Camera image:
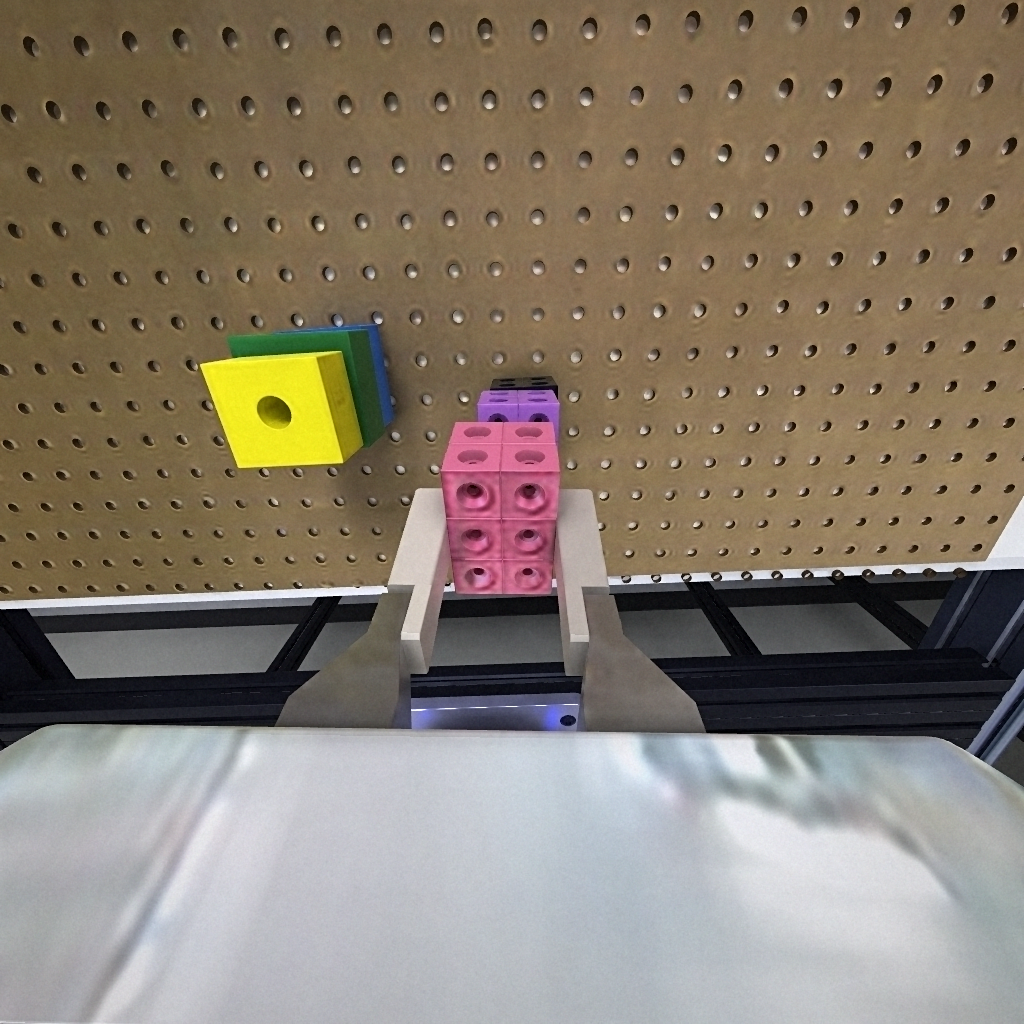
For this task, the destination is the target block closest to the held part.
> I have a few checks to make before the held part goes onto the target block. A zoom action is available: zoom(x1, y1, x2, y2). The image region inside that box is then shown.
zoom(390, 350, 610, 570)
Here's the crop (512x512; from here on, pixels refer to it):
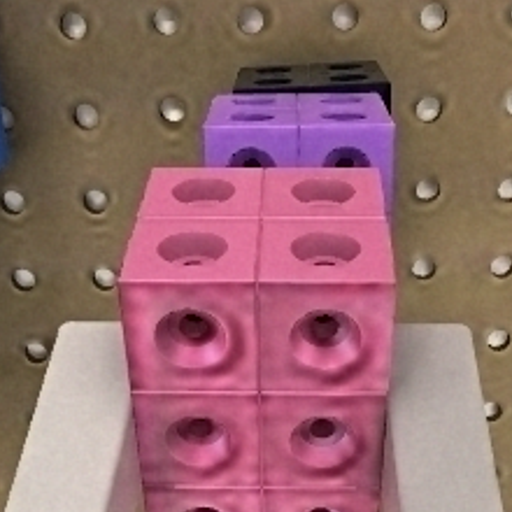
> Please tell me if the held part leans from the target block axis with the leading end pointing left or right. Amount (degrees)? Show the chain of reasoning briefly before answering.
Leading end at [267, 310]
30 mm back along its center line: [262, 404]
If it were straight, that would be at [264, 376]
The difference has a component of 2.1 px left
At about 5.91 px/mm, that's 2.1 / 5.91 = 0.4 mm
Its rear end leans asin(0.4 / 30) = 1° that way, so its leading end points right
=> Right, 1°
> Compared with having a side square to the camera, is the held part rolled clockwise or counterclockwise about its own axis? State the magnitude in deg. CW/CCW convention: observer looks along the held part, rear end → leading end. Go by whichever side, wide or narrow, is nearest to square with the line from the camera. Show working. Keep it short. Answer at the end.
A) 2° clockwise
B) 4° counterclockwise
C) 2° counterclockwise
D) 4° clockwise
Across its leading end, its midline runs from [164, 309] to [370, 310]
Square to the camera, that would run from [164, 304] to [370, 316]
So it's rolled about 4° counterclockwise
=> B
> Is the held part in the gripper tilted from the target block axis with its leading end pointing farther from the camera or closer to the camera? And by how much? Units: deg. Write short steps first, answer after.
If it were straight, the held part would be seen about 22° from end-on
It's seen about 32° from end-on
Its rear end leans 32 - 22 = 10° farther from the camera, so its leading end points closer to the camera
=> Closer, 10°
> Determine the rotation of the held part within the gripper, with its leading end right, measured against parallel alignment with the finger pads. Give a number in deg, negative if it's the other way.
0
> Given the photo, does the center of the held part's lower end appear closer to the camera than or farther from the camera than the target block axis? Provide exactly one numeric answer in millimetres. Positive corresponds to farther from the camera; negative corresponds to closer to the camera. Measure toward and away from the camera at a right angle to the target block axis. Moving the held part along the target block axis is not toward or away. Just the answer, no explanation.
0.3
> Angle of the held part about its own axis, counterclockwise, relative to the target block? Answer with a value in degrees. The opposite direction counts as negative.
-1
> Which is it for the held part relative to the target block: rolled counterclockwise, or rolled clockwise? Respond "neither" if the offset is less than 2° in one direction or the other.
neither
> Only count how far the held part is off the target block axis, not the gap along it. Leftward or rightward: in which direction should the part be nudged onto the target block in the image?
Rightward
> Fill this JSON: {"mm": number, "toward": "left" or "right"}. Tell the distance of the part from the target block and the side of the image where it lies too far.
{"mm": 6.5, "toward": "left"}
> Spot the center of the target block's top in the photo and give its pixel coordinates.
[299, 258]
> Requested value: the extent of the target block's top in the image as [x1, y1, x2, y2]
[199, 122, 396, 378]
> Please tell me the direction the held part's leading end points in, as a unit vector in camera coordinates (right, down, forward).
[0.02, -0.59, 0.81]
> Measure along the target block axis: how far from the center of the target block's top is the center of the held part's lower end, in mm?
30.5 mm
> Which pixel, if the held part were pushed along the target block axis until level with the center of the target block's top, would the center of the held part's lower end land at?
[270, 259]
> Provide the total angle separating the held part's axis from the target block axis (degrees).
10°
